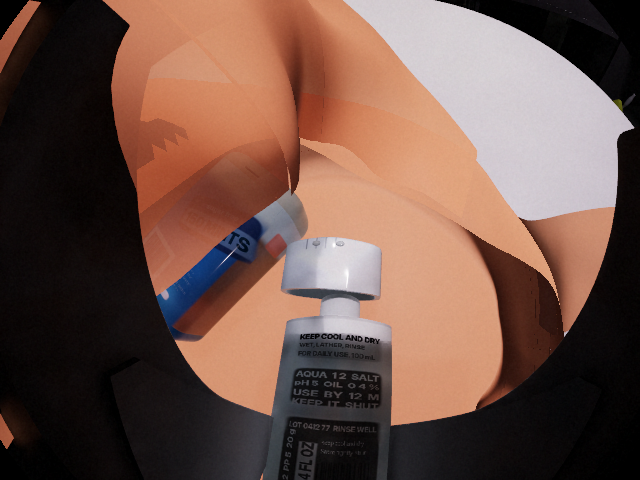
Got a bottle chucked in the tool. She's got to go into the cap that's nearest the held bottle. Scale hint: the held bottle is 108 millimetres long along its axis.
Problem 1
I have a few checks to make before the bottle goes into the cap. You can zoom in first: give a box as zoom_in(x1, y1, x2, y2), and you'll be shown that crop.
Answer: zoom_in(220, 190, 450, 420)
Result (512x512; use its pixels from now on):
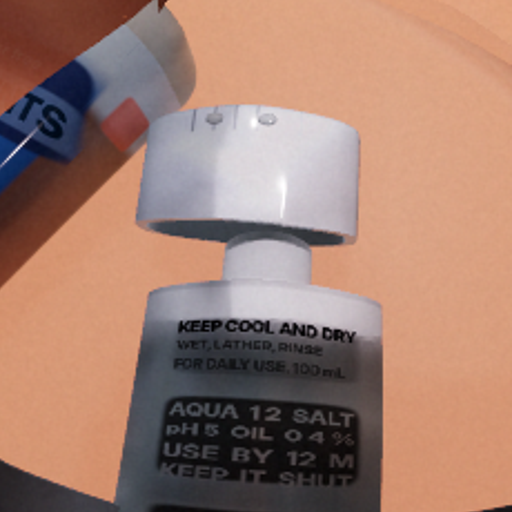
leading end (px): [268, 250]
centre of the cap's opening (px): [244, 233]
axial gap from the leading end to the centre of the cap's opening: 3 mm
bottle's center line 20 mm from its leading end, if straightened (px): [260, 347]
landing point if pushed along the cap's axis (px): [269, 236]
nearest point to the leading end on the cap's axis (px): [243, 247]

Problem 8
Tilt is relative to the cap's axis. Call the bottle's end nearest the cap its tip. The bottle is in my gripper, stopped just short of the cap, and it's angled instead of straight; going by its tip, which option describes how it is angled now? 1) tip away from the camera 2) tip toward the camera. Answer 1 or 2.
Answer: 1

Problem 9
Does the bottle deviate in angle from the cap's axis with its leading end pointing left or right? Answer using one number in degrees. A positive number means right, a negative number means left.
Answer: 0

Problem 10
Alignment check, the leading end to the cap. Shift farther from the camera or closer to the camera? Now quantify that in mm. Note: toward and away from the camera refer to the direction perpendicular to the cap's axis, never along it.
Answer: Hard to tell from this view: somewhere between 9 mm closer and 2 mm farther. I'd look again from closer, or from another side.
